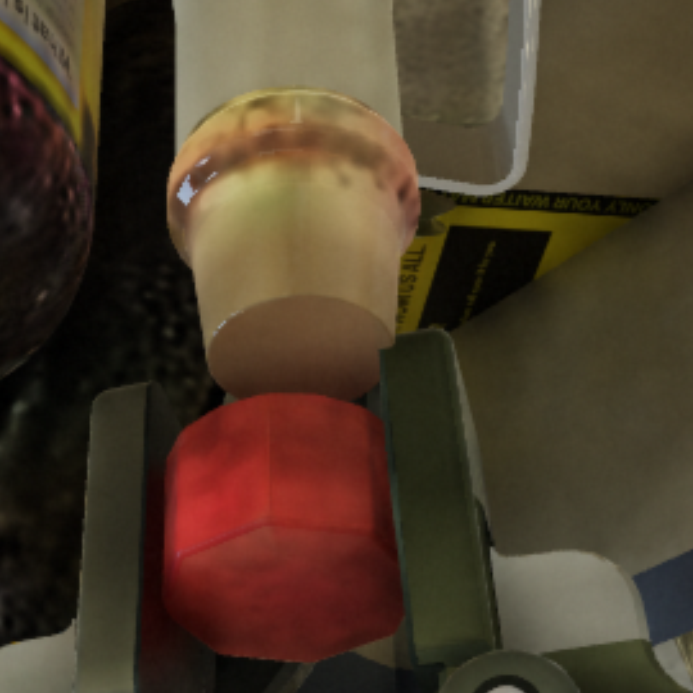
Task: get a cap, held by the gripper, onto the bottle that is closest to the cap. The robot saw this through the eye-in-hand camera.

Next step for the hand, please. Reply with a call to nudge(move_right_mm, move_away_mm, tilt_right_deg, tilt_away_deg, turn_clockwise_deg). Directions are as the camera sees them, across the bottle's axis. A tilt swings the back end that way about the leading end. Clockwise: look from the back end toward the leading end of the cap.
nudge(1.8, -9.4, 1, 3, 0)
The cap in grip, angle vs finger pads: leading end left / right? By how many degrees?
0°
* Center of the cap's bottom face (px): (287, 473)
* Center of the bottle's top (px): (300, 357)
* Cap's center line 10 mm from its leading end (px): (290, 557)
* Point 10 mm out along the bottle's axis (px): (305, 441)
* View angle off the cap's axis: 53°
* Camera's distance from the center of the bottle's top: 14.7 cm
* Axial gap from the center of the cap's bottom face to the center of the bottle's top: 7 mm
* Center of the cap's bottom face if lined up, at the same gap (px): (303, 416)
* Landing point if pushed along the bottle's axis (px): (284, 415)
